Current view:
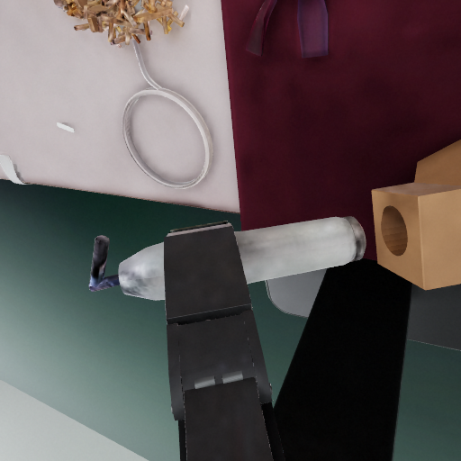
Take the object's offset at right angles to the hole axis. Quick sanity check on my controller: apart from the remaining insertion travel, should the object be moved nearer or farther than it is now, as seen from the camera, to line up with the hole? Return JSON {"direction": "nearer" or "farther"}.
{"direction": "nearer"}
